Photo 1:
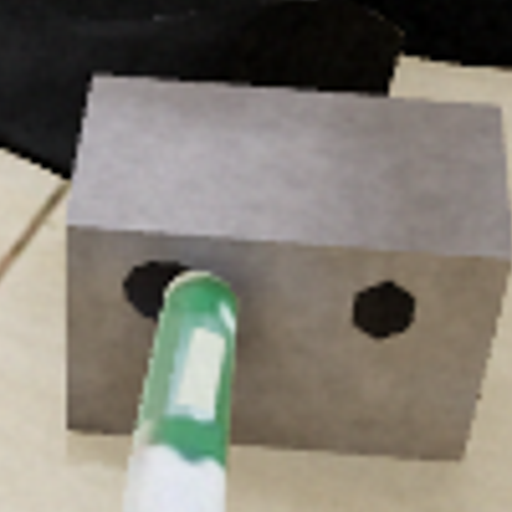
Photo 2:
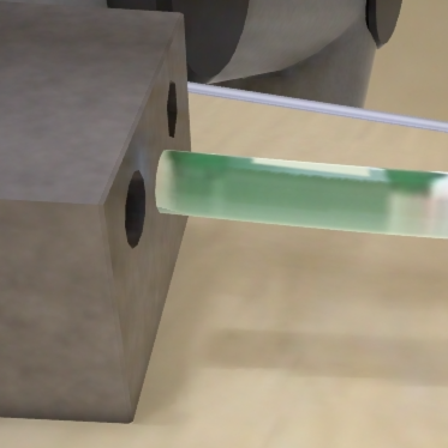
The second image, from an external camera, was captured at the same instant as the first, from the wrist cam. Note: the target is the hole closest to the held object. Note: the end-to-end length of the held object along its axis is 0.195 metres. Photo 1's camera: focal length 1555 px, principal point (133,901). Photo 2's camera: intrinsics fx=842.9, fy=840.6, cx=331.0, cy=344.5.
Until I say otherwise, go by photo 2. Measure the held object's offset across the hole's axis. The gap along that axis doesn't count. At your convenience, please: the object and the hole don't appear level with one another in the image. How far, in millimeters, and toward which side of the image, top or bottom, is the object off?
Toward the top, 4.3 mm
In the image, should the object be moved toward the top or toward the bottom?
Bottom
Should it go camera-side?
Yes.
